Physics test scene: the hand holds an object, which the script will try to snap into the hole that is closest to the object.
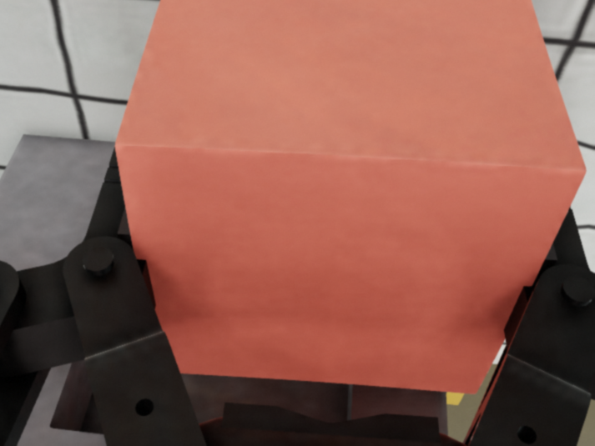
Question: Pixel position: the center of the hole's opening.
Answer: (222, 314)
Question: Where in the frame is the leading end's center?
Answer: (322, 258)
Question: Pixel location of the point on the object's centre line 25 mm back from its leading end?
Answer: (328, 189)
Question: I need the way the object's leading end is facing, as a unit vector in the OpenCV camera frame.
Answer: [0.00, 0.67, 0.74]
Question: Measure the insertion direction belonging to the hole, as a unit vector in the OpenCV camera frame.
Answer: [0.01, 0.66, 0.75]
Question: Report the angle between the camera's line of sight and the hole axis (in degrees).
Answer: 32.6
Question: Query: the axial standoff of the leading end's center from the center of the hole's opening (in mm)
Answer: 20.3
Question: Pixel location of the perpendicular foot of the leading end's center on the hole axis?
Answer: (217, 270)
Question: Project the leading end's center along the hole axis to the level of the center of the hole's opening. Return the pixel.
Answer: (319, 302)
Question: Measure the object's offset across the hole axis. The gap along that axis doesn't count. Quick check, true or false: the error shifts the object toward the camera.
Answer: False
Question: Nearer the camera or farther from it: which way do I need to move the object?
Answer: Nearer the camera.
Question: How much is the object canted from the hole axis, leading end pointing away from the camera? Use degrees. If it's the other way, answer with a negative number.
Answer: -1.0
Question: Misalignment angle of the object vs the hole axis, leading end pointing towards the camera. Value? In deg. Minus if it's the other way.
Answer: +1.0
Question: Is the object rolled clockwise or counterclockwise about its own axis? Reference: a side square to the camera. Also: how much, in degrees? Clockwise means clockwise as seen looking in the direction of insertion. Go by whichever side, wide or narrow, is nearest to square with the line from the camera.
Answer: 2.3 degrees counterclockwise
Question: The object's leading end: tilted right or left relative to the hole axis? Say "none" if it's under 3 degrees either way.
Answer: none
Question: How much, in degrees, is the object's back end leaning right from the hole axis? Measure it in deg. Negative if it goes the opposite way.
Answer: +0.8
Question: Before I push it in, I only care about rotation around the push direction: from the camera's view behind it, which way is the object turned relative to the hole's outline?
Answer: Counterclockwise
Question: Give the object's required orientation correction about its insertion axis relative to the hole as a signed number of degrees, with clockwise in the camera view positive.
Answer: 2.6°
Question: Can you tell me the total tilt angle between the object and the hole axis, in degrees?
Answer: 1.2
